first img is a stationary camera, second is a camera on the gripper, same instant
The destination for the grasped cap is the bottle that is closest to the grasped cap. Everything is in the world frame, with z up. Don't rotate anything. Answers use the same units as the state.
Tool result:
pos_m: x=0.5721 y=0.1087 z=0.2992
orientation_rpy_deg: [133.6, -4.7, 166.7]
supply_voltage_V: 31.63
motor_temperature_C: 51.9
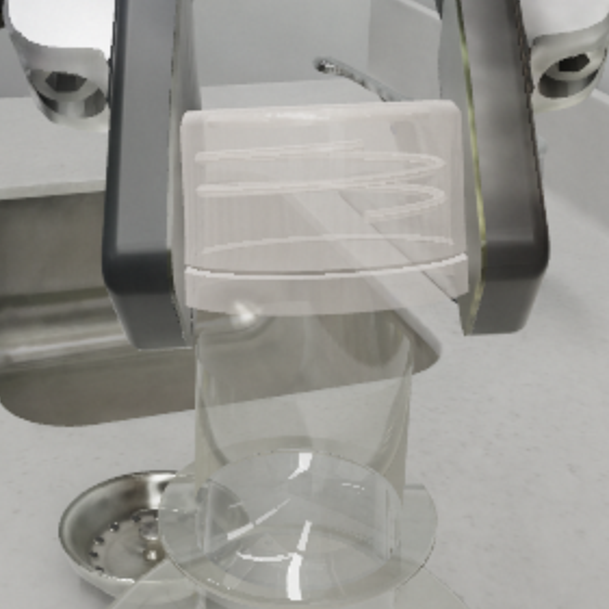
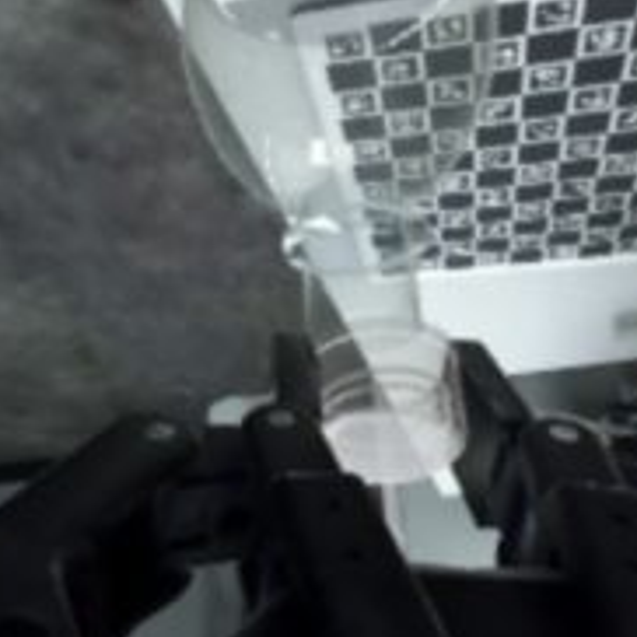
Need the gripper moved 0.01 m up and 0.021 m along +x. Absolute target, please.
x=0.5931 y=0.1087 z=0.3092
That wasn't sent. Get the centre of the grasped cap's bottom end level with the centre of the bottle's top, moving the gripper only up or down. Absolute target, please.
x=0.5721 y=0.1087 z=0.2740
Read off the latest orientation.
[133.6, -4.7, 166.7]
